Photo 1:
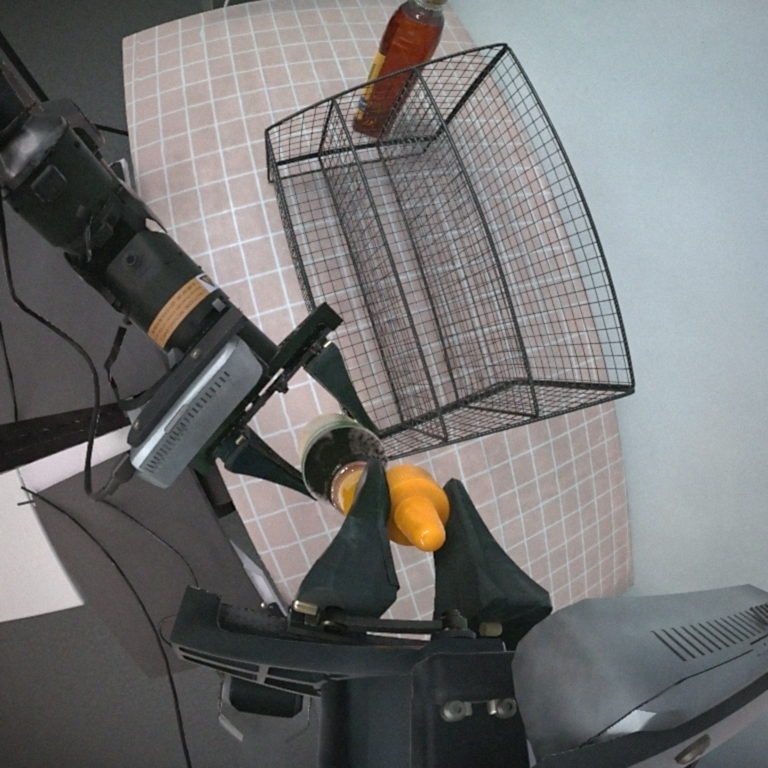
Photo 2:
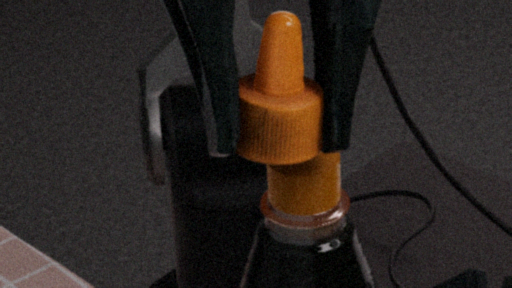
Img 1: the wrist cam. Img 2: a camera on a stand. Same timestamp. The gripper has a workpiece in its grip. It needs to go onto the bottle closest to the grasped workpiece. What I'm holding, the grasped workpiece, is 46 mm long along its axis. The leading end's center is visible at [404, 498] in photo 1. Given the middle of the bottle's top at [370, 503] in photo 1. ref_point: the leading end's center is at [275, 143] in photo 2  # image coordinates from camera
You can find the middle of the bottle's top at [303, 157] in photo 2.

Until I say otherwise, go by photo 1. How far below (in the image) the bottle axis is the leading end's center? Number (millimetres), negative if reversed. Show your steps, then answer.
Leading end at [404, 498], bottle at [370, 503]
Gap along the axis ≈ 12.4 mm
Pushed straight on, it lands at [396, 490]
Its miss has a component of 11.1 px up in the image
Scale that way ≈ 1.99 px/mm
Offset = 11.1 / 1.99 = 5.6 mm
Answer: -5.6
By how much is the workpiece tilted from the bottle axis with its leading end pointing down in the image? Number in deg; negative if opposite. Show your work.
Leading end at [404, 498]
30 mm back along its center line: [420, 524]
If it were straight, that would be at [428, 522]
The difference has a component of 1.2 px down in the image
At about 2.44 px/mm, that's 1.2 / 2.44 = 0.5 mm
Its back end leans asin(0.5 / 30) = 1° that way, so its leading end points up in the image
Answer: -1
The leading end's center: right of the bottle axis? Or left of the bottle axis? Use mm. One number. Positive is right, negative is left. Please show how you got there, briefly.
Leading end at [404, 498], bottle at [370, 503]
Gap along the axis ≈ 12.4 mm
Pushed straight on, it lands at [396, 490]
Its miss has a component of 26.8 px right
Scale that way ≈ 2.06 px/mm
Offset = 26.8 / 2.06 = 13.0 mm
Answer: 13.0
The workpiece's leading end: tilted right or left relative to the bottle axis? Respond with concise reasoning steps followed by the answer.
Leading end at [404, 498]
30 mm back along its center line: [420, 524]
If it were straight, that would be at [428, 522]
The difference has a component of 8.5 px left
At about 2.53 px/mm, that's 8.5 / 2.53 = 3.4 mm
Its back end leans asin(3.4 / 30) = 7° that way, so its leading end points right
Answer: Right
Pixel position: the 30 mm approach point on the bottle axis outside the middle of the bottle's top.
[386, 527]
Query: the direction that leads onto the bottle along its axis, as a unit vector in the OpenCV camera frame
[-0.25, -0.03, 0.97]
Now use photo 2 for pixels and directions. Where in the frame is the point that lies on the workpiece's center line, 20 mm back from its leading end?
[278, 88]
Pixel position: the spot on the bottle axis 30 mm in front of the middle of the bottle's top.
[301, 79]
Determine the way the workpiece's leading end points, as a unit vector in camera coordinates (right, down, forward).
[-0.06, 0.89, 0.46]
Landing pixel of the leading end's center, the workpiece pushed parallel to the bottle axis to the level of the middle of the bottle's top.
[276, 174]
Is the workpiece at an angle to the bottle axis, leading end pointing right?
No
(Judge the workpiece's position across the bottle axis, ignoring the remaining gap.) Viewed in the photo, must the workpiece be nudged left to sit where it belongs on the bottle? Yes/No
No
